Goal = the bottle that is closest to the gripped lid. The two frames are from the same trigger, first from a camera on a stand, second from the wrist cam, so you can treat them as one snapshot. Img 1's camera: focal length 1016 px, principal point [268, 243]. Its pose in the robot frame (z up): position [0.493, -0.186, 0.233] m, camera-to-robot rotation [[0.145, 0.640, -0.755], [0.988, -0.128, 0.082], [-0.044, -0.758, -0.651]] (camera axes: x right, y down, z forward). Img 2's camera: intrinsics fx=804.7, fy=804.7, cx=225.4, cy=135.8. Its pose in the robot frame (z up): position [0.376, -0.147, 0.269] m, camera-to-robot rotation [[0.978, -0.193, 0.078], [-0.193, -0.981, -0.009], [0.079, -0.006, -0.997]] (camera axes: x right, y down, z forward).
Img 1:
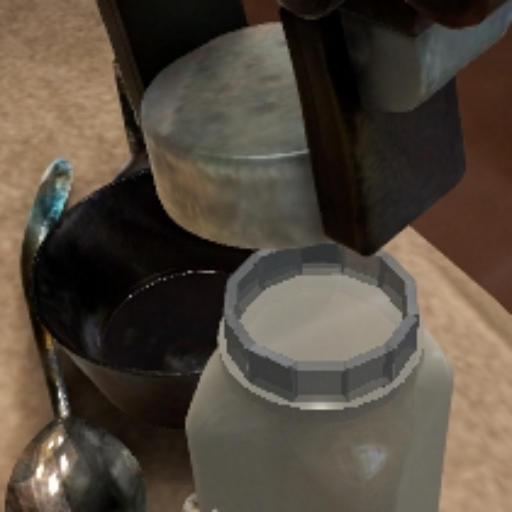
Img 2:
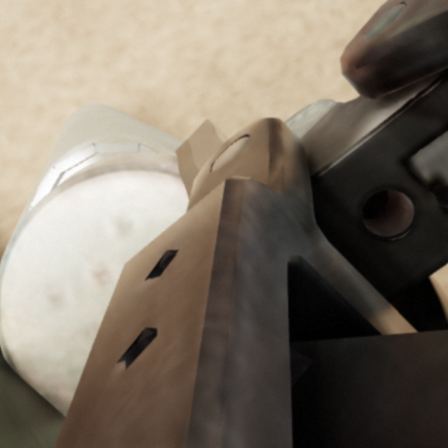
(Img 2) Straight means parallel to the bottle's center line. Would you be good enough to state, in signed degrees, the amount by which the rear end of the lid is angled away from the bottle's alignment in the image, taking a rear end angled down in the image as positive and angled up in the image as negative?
+5°
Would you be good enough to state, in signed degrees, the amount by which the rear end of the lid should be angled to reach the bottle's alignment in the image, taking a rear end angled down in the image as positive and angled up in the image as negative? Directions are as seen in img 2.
-5°
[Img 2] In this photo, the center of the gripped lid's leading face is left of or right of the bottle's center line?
Right
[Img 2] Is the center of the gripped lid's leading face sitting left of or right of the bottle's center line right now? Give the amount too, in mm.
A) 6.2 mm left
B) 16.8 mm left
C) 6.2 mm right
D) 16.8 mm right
C
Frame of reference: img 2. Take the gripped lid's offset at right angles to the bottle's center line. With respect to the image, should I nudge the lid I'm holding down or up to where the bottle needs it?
up
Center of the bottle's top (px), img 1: [320, 297]
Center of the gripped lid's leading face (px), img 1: [289, 171]
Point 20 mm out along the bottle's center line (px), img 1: [319, 210]
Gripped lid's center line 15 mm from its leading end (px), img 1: [277, 86]
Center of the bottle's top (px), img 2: [116, 229]
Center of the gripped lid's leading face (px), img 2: [143, 278]
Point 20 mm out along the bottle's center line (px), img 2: [110, 241]
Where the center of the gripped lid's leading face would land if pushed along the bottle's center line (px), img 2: [147, 250]
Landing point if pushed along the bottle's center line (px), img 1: [295, 321]
